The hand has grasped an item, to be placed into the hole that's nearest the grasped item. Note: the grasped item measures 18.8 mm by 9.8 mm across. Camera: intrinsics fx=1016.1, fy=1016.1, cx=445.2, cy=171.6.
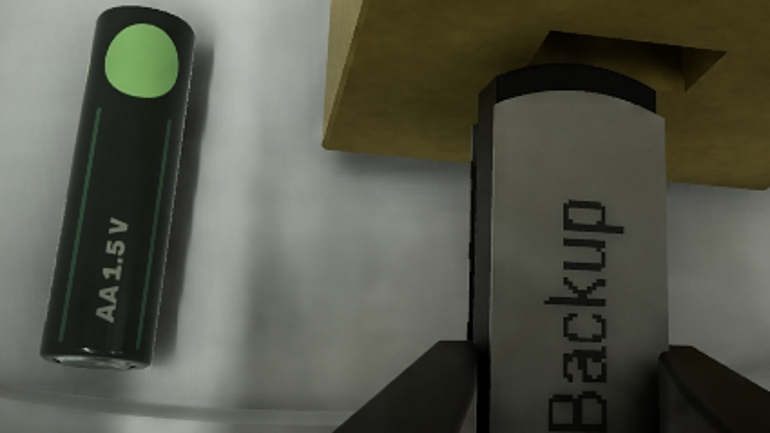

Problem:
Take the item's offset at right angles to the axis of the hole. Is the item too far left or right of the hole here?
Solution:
left
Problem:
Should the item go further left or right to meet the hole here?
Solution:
right
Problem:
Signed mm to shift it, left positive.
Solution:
-6 mm
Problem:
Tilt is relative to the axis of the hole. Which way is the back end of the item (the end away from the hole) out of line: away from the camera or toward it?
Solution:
Away from the camera
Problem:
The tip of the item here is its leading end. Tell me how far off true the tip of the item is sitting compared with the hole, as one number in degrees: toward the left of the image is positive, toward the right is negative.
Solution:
-2°
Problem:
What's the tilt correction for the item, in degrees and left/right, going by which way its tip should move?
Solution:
2° left
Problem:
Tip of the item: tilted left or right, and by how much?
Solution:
Right by 2°
